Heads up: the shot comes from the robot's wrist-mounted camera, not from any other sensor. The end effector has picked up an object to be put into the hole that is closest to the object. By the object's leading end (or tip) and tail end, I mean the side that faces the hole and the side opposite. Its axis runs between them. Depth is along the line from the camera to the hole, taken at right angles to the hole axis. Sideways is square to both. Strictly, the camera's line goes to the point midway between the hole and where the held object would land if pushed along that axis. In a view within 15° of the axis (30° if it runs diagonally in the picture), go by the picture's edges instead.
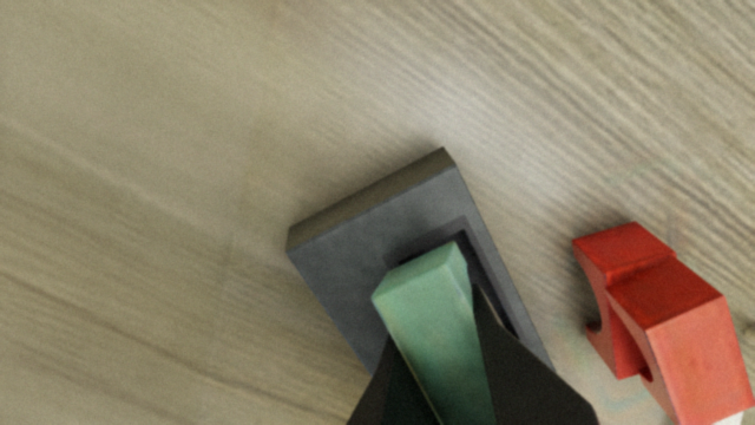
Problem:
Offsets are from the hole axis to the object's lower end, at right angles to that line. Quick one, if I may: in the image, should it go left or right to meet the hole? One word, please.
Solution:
right
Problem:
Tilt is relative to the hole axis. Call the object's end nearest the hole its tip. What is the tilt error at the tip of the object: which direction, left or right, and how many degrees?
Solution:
Right, 14°
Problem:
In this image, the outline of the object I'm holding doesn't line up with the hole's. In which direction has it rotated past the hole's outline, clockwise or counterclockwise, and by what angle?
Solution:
Counterclockwise, 3°.
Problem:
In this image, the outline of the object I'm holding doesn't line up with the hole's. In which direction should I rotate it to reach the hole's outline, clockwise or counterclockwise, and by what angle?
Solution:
Clockwise, 3°.
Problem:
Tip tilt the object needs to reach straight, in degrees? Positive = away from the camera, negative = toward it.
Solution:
-18°
